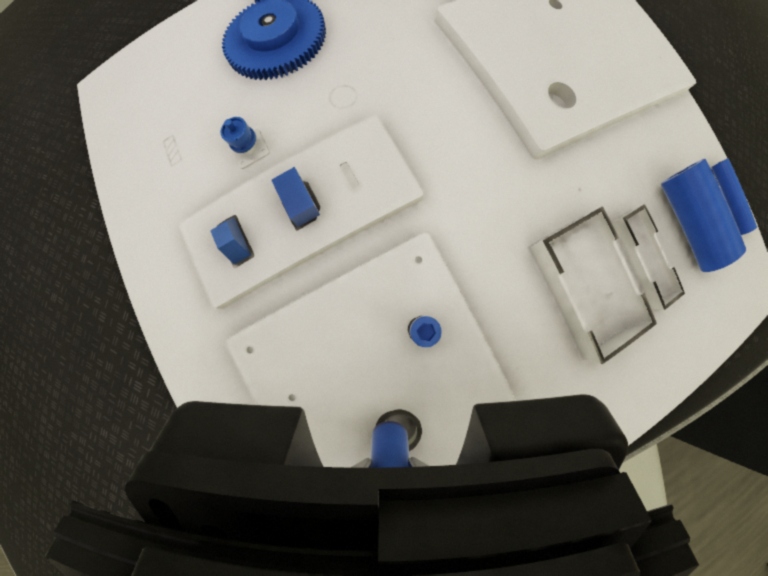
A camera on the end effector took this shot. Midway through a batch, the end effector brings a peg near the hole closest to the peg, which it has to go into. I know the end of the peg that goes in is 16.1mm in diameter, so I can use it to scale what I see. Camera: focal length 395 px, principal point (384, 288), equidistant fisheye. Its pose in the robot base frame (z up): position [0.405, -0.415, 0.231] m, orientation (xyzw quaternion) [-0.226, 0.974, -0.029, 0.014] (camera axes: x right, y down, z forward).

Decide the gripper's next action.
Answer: Swing the peg's back end 19° closer to the camera, pivoting on its leading end. Shift the peg 4.3 mm right and 0.6 mm farther from the camera. Then guide it straight in.

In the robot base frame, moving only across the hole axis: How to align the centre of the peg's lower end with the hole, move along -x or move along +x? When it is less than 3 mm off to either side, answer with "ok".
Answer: -x

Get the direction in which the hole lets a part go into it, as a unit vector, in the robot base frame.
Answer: [0.00, 0.00, -1.00]
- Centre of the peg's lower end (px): (389, 434)
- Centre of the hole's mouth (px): (398, 431)
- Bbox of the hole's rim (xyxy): [380, 414, 417, 448]
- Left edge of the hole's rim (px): (380, 432)
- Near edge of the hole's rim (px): (398, 414)
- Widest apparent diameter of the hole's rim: 37 px
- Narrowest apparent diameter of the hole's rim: 34 px
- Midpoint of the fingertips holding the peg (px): (388, 465)
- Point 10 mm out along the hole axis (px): (399, 438)
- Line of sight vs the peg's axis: 36°
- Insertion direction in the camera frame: [0.01, 0.06, 1.00]
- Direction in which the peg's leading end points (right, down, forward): [0.01, -0.26, 0.97]
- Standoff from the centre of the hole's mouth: 5.7 mm
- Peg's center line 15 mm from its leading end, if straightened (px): (389, 445)
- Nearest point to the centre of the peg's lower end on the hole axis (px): (399, 435)
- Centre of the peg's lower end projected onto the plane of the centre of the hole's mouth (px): (389, 431)
